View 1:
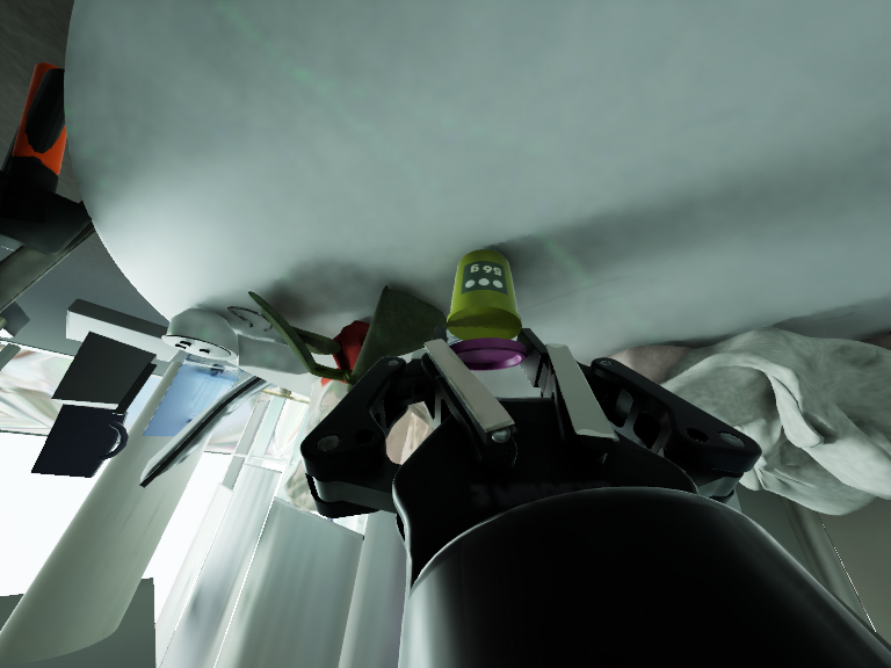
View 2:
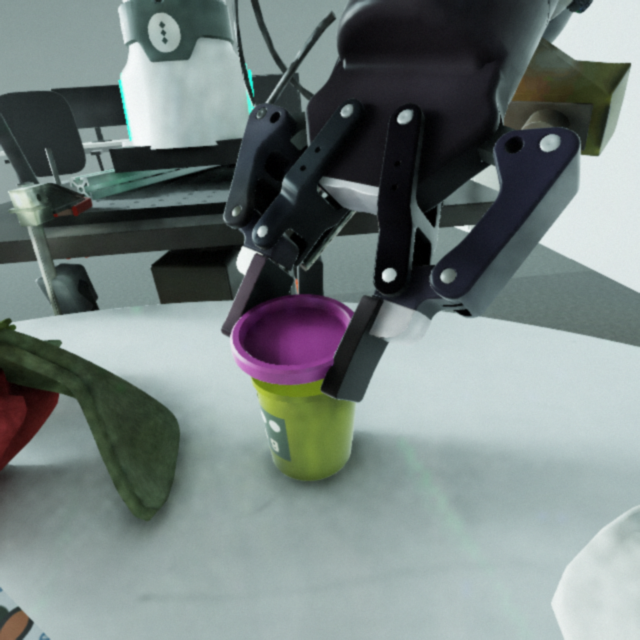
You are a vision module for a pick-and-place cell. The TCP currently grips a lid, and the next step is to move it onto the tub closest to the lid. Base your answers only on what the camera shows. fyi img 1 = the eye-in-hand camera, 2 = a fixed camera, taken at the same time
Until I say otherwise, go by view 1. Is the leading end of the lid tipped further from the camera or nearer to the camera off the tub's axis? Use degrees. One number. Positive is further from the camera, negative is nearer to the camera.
-8

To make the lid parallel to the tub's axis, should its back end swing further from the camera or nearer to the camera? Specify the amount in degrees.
8° nearer

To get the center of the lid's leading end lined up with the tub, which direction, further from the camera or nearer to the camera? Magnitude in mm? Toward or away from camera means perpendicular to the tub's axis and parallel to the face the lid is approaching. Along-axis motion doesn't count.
5.8 mm nearer

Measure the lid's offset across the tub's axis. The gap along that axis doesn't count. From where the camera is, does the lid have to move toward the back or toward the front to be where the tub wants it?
front

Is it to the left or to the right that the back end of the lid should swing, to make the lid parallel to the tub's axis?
left

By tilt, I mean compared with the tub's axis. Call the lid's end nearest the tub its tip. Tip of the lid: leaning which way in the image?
Left
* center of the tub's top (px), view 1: (483, 327)
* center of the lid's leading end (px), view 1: (484, 351)
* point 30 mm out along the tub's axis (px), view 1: (481, 372)
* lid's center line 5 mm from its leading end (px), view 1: (484, 359)
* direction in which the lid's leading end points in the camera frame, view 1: [0.00, -0.93, 0.37]
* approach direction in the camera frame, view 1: [0.10, -0.88, 0.47]
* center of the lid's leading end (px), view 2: (296, 340)
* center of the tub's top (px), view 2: (305, 363)
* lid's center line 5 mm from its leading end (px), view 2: (295, 330)
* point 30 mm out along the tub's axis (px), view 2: (299, 296)
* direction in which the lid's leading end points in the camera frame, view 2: [0.06, 0.82, 0.58]
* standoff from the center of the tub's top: 13.9 mm
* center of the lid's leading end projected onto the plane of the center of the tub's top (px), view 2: (299, 370)
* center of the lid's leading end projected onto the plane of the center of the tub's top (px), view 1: (484, 332)

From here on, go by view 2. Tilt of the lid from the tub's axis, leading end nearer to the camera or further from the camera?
further

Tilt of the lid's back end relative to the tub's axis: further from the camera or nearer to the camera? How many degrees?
9° nearer
